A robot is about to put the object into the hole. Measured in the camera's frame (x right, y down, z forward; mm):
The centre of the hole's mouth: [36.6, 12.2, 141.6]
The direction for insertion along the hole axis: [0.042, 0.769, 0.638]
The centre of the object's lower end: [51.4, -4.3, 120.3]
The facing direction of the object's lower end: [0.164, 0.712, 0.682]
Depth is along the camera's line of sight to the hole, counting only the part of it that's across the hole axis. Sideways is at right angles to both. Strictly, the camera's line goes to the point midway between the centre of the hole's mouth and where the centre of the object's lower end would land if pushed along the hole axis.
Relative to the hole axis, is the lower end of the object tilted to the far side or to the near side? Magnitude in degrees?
Far side, 6.4°

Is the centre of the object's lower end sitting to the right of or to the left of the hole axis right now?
Right

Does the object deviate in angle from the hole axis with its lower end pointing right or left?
Right
